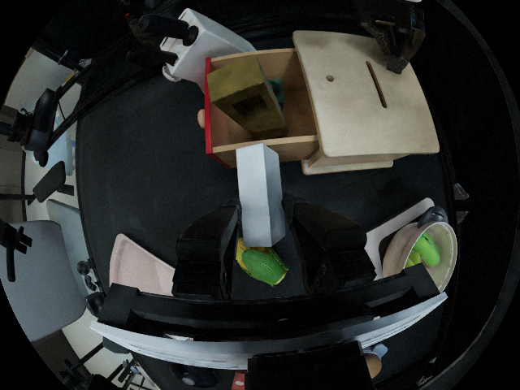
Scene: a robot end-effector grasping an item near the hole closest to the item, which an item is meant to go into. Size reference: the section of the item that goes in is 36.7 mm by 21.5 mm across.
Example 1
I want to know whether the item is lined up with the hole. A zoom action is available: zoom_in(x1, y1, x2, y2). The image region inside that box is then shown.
zoom_in(110, 80, 350, 320)
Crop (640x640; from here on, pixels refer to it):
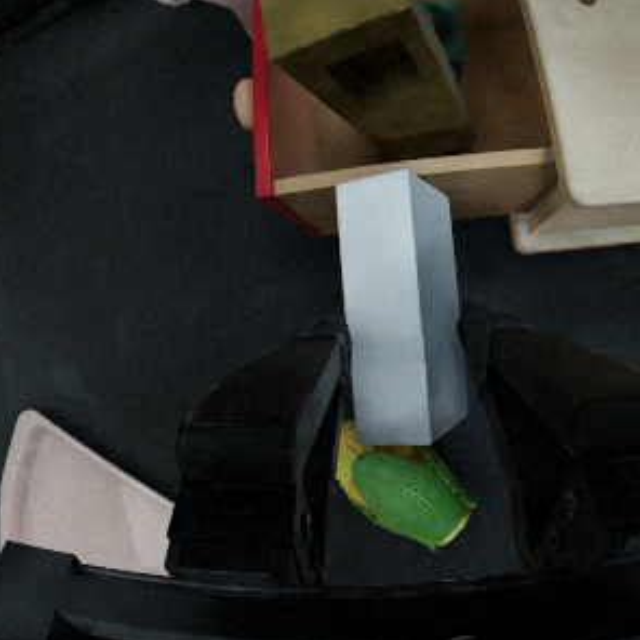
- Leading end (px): (396, 189)
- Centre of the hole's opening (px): (381, 79)
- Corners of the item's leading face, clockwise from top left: (333, 183), (406, 167), (449, 196), (388, 206)
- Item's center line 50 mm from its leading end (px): (411, 359)
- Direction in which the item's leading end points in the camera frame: [-0.09, -1.00, 0.03]
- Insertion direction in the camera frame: [-0.22, -0.98, 0.03]
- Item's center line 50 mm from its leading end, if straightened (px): (433, 356)
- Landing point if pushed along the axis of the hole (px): (370, 80)
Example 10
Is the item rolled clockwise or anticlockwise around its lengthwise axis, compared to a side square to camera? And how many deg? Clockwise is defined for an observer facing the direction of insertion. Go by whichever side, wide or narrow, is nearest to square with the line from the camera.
Anticlockwise, 22 deg
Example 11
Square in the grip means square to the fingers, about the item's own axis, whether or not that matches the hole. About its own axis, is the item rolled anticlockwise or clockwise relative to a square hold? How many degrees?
Anticlockwise, 26 deg
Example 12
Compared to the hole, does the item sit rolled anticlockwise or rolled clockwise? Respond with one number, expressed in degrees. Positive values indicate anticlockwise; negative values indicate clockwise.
+6
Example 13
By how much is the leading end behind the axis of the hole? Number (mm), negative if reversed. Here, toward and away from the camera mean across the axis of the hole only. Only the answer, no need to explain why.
-1
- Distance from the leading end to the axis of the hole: 3 mm
